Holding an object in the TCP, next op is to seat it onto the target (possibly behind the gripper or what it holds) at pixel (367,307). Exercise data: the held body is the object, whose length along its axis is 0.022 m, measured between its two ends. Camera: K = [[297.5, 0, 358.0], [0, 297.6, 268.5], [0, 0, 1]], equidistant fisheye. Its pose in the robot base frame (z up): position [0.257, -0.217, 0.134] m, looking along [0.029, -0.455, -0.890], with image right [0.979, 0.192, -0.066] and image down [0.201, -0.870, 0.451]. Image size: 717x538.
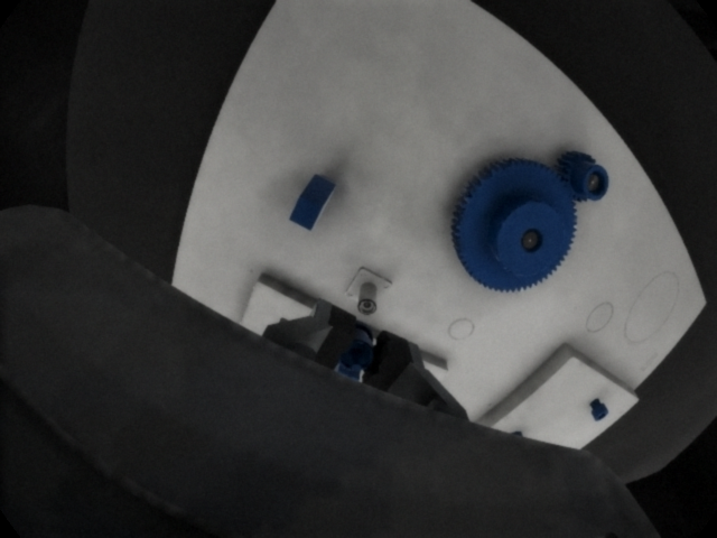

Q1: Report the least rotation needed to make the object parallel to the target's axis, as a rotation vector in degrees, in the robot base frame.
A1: [12, -3, 0]
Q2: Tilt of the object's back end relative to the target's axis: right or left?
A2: Right
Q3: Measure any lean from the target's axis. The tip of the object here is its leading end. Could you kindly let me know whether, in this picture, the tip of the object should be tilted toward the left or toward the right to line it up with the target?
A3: The tip should be tilted toward the right.
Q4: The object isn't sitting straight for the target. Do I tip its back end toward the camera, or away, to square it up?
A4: Away
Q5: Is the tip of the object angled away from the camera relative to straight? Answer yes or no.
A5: yes
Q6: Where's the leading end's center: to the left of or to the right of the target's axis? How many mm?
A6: Left, 4.1 mm
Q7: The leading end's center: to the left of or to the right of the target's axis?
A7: Left
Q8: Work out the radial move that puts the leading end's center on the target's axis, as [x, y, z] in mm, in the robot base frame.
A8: [3.7, 3.0, 0.0]
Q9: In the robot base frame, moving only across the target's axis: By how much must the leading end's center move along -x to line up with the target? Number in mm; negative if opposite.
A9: -3.7
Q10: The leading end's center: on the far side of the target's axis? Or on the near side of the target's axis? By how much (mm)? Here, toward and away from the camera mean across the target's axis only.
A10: Far side, 2.5 mm
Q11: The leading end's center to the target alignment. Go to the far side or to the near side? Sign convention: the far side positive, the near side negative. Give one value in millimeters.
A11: -2.5
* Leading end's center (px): (354, 336)
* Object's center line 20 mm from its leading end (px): (355, 363)
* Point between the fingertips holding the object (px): (359, 334)
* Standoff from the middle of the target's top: 17.3 mm
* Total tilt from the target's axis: 13 degrees
